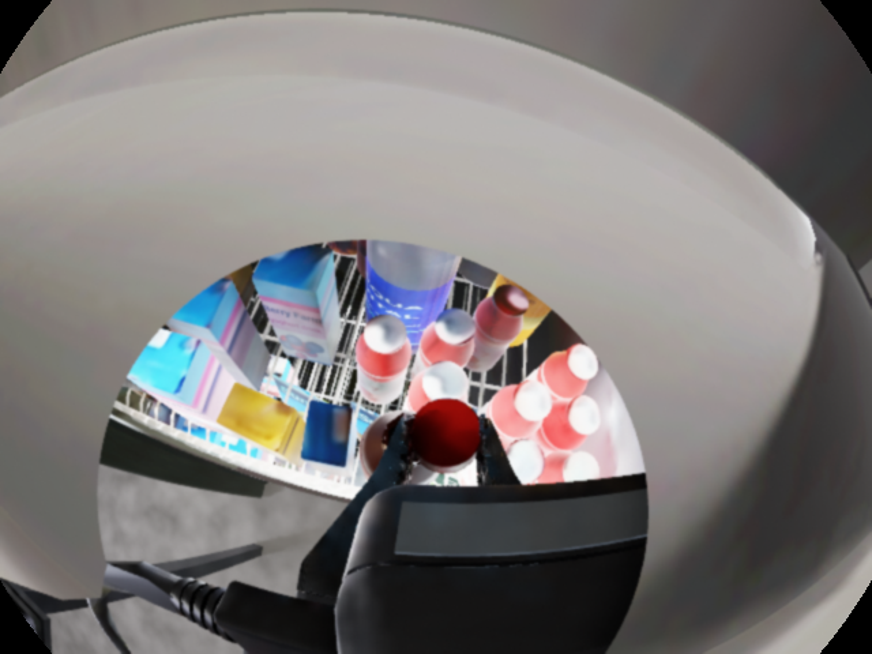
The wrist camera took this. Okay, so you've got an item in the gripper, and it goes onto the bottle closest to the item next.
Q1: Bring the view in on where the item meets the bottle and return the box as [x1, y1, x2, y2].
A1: [330, 370, 510, 550]
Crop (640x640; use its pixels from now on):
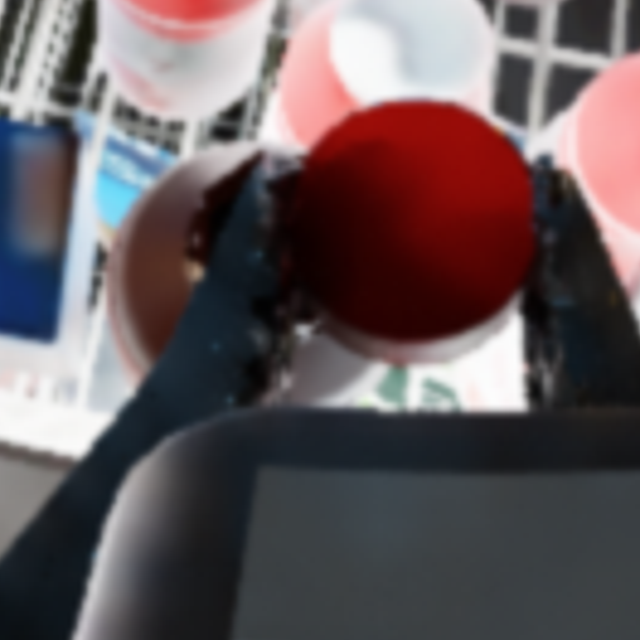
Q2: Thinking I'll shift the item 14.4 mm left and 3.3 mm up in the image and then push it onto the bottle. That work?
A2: No. Swing the item's upper end 11 degrees right, pivoting on its leading end. Then make that move, and push it straight on.
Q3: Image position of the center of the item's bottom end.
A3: [412, 244]
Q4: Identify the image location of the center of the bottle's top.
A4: [284, 234]
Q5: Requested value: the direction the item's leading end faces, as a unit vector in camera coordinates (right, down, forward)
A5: [0.01, 0.50, 0.87]
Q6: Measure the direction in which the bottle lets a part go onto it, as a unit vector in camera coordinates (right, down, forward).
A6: [-0.17, 0.49, 0.85]
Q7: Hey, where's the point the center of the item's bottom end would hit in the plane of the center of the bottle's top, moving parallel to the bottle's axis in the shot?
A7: [392, 263]
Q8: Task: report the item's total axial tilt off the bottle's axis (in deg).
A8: 11 degrees
